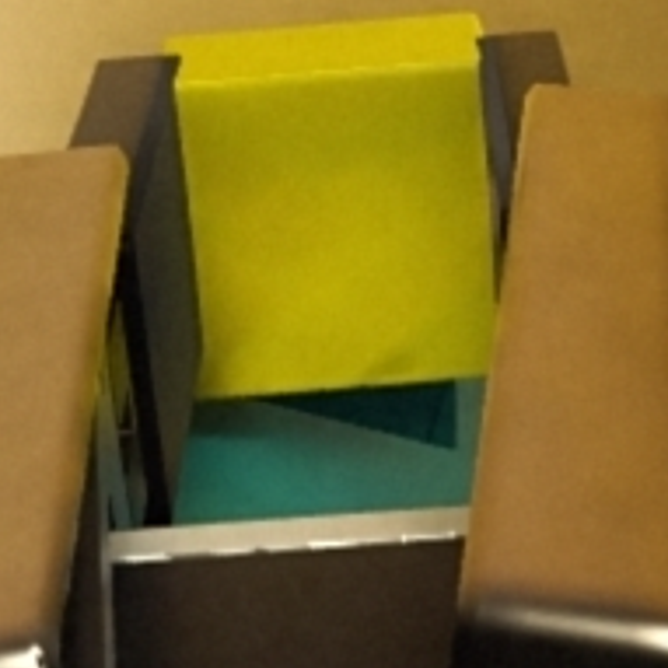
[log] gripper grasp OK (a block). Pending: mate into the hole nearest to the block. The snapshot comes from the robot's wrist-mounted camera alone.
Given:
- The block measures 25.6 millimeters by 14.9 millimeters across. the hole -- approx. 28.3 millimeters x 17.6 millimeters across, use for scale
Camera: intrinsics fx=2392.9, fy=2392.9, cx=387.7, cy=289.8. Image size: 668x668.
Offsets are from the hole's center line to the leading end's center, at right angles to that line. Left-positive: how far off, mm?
-4 mm
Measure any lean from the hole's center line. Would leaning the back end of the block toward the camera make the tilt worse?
No
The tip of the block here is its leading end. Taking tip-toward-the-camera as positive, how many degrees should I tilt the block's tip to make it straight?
-2 degrees
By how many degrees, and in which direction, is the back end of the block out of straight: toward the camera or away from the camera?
2°, away from the camera
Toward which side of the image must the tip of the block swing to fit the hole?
Left
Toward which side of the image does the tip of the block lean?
Right
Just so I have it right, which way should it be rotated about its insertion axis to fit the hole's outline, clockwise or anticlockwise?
Clockwise
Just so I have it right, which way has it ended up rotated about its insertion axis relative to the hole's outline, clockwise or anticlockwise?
Anticlockwise
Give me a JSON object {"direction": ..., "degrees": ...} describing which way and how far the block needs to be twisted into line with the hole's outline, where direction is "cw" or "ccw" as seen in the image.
{"direction": "cw", "degrees": 2}
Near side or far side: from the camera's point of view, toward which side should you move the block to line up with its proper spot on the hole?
Far side
